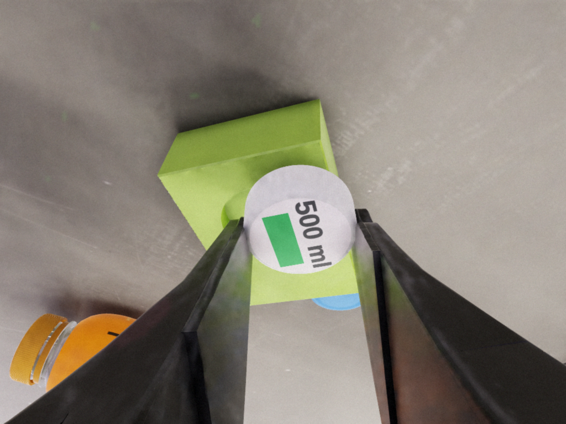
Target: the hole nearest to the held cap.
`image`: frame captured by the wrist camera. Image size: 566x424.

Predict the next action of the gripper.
Tilt the held cap's rear end 3 degrees to the left and 5 degrees further from the camera, pivoting on its leading end. Move the held cap 10 mm to the left and 21 mm further from the camera. Then slide it straight in.
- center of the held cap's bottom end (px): [299, 210]
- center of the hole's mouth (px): [269, 223]
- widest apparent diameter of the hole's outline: 97 px
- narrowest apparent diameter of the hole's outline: 68 px
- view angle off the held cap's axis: 39 degrees
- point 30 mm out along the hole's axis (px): [260, 291]
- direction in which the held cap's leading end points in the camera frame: [0.01, -0.63, 0.78]
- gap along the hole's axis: 14 mm
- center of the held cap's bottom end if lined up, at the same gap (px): [265, 252]
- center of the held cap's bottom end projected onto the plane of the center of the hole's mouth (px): [300, 181]
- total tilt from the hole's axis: 5 degrees
